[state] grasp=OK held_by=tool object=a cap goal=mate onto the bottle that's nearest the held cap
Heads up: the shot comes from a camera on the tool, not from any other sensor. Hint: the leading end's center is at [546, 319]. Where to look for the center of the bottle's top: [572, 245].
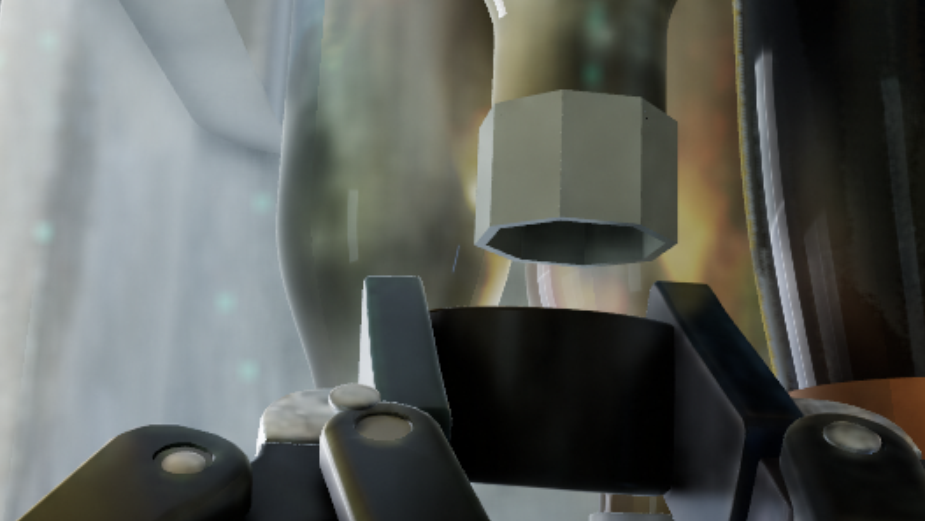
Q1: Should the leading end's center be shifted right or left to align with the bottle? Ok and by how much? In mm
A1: right, 3.1 mm
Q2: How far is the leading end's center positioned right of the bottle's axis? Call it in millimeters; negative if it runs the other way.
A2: -3.1
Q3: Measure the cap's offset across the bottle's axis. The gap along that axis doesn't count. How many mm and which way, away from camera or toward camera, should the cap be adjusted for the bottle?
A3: 7.6 mm away from the camera.
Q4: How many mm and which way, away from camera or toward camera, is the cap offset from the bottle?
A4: 7.6 mm toward the camera.
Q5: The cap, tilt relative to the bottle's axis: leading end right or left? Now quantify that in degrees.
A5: right, 1°
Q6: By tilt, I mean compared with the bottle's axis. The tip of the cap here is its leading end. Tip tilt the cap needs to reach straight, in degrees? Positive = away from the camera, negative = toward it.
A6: +5°
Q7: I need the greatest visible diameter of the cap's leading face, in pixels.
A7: 259 px
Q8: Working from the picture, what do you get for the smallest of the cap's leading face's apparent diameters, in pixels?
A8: 24 px
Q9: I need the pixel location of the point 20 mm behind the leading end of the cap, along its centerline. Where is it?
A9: [539, 487]
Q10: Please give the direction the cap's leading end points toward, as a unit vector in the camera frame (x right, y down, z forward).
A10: [0.07, -0.98, 0.16]
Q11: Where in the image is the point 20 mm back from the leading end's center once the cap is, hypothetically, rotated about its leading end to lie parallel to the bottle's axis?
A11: [543, 487]
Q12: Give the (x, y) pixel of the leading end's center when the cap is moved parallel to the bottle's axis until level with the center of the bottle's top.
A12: [548, 229]
